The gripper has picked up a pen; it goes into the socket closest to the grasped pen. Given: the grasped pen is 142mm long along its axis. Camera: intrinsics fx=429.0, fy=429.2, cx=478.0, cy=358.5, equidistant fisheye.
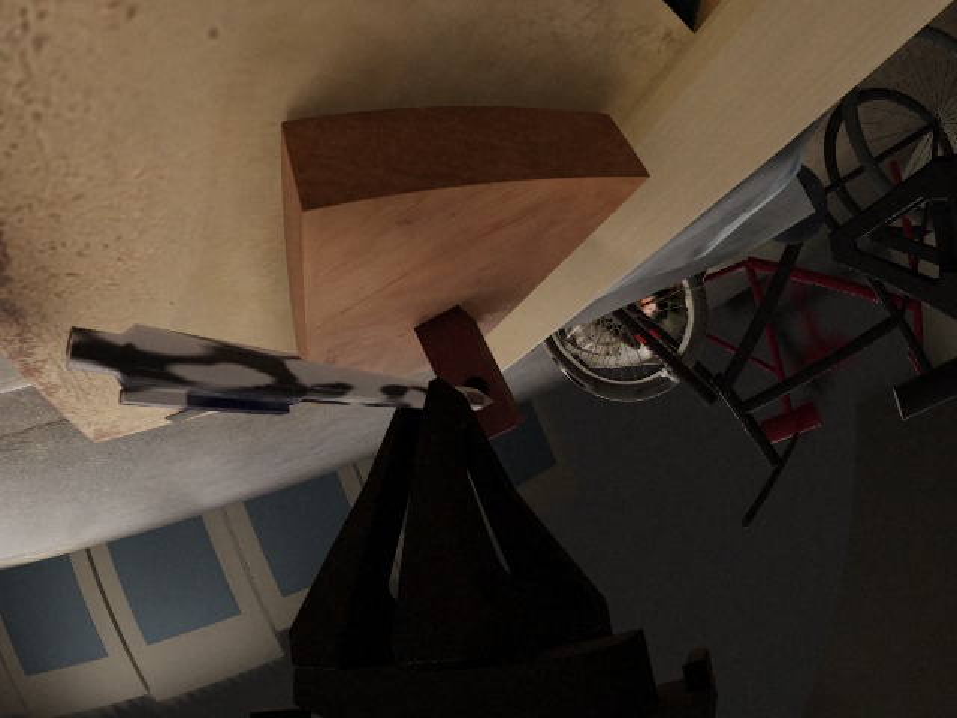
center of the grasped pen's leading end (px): (492, 401)
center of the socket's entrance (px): (475, 389)
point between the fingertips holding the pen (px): (433, 394)
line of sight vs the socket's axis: 11°
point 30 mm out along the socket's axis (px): (458, 386)
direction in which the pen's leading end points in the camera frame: [0.43, 0.13, 0.89]
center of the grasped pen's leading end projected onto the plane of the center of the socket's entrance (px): (493, 401)

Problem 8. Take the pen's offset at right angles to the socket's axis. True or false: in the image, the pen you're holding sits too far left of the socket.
False

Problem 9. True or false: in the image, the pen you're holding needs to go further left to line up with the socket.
True

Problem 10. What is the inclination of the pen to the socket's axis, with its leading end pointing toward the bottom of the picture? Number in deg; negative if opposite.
2

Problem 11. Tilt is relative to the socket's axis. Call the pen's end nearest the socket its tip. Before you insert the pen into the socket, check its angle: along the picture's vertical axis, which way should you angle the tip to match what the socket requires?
Up

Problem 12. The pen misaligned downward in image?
Yes

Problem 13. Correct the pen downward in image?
No
